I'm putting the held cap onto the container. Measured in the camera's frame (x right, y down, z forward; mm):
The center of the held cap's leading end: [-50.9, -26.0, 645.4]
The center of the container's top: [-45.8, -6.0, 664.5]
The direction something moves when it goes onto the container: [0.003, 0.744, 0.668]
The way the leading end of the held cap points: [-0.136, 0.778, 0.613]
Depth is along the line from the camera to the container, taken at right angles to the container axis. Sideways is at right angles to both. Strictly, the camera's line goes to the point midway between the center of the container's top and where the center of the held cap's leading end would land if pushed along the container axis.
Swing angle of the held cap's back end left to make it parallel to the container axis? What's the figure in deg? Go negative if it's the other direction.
8
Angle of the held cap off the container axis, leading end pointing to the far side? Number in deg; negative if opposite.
-3
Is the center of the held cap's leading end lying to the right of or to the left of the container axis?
left
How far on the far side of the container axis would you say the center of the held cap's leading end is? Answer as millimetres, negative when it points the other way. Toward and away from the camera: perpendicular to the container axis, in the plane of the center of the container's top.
-0.4
